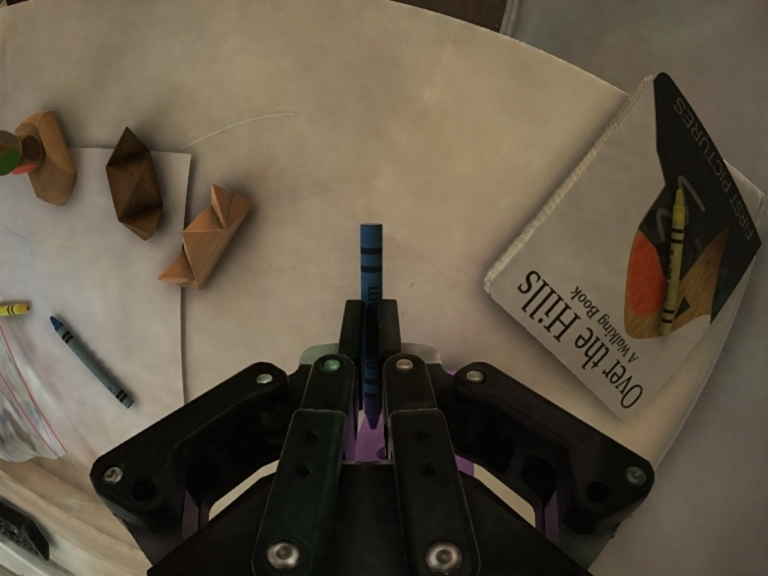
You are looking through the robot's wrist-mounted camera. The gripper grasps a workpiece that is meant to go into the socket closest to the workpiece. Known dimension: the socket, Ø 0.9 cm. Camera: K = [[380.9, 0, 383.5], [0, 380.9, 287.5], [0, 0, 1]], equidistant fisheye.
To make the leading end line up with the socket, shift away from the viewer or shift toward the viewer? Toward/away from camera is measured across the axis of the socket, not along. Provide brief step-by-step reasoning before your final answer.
Leading end at (373, 428), socket at (386, 453)
Gap along the axis ≈ 8.3 mm
Pushed straight in, it lands at (375, 443)
Its miss has a component of 11.3 px away from the viewer
Scale that way ≈ 1.45 px/mm
Offset = 11.3 / 1.45 = 7.8 mm
=> Toward

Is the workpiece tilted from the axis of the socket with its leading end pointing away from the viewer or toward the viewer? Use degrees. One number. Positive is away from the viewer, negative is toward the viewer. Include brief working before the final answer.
If it were straight, the workpiece would be seen about 53° from end-on
It's seen about 54° from end-on
Its tail end leans 54 - 53 = 1° away from the viewer, so its leading end points toward the viewer
=> -1

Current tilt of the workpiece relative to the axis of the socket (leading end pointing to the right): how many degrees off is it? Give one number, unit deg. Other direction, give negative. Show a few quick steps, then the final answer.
Leading end at (373, 428)
50 mm back along its center line: (371, 320)
If it were straight, that would be at (360, 321)
The difference has a component of 11.8 px to the right
At about 2.66 px/mm, that's 11.8 / 2.66 = 4.4 mm
Its tail end leans asin(4.4 / 50) = 5° that way, so its leading end points to the left
=> -5

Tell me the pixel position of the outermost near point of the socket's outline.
(387, 460)

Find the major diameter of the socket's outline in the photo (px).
21 px

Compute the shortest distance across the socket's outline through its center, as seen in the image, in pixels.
14 px

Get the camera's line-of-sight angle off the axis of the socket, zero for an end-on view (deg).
49°

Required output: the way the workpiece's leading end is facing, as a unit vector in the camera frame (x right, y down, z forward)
[0.00, 0.97, 0.26]

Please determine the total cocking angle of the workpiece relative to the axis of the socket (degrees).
5°
